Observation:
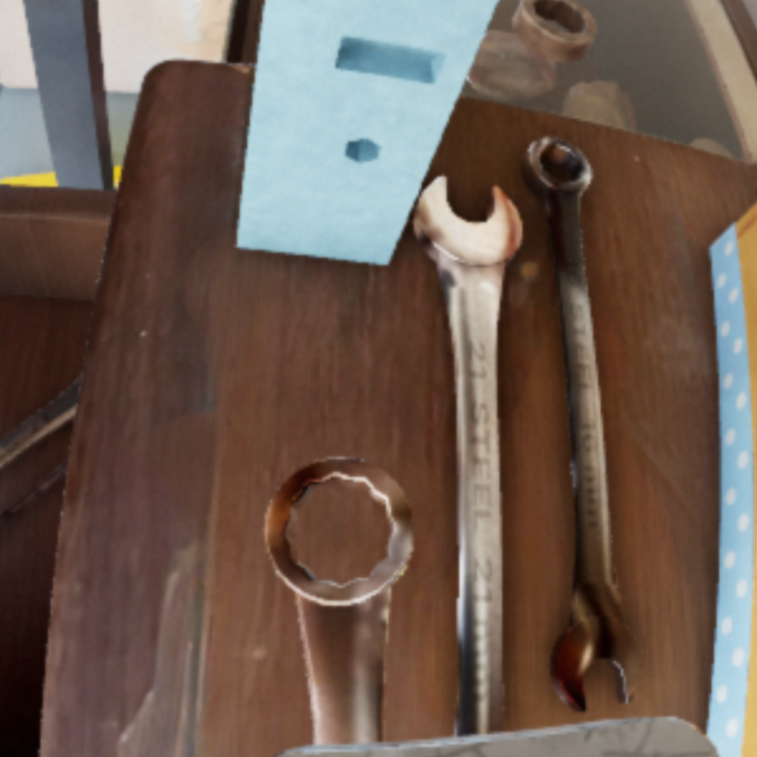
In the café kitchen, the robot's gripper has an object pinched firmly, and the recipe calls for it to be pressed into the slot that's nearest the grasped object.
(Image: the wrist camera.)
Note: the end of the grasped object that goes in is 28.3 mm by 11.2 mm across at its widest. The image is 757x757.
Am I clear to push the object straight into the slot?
Not yet. Swing the object's rear end 4° left and 9° toward the camera, pivoting on its leading end. Twist it 15° clockwise, as seen from its rear end. Shift the object 10.7 mm right. Then push it straight in.

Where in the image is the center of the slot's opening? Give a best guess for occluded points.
x=390, y=60

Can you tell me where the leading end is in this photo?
x=337, y=460

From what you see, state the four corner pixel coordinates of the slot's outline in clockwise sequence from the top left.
x=342, y=35, x=447, y=53, x=435, y=84, x=334, y=68

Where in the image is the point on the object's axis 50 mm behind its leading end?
x=347, y=704

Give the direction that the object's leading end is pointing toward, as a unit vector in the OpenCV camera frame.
[-0.04, -0.97, 0.25]

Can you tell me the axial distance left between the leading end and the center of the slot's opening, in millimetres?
118.7 mm

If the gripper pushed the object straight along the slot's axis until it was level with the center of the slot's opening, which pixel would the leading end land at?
x=352, y=59
